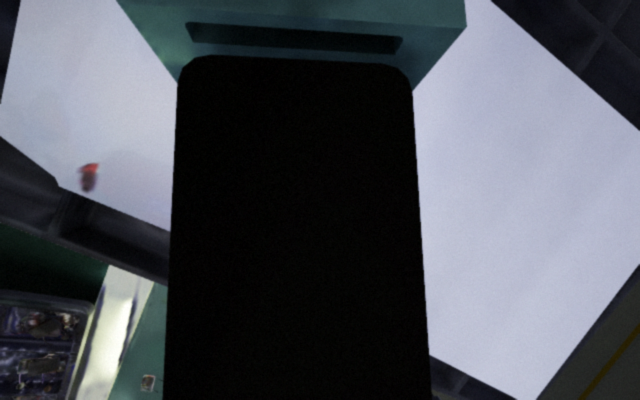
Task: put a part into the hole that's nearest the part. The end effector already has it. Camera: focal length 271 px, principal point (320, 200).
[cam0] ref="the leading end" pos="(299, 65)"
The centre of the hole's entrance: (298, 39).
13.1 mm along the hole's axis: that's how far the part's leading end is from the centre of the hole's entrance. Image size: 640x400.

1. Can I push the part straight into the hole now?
No. Move the part 4.9 mm away from the viewer. Then guide it straight in.
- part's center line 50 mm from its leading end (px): (301, 216)
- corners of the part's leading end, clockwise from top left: (193, 50), (398, 61), (389, 77), (202, 68)
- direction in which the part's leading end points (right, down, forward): [-0.02, -0.99, 0.12]
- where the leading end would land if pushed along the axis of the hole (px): (299, 29)
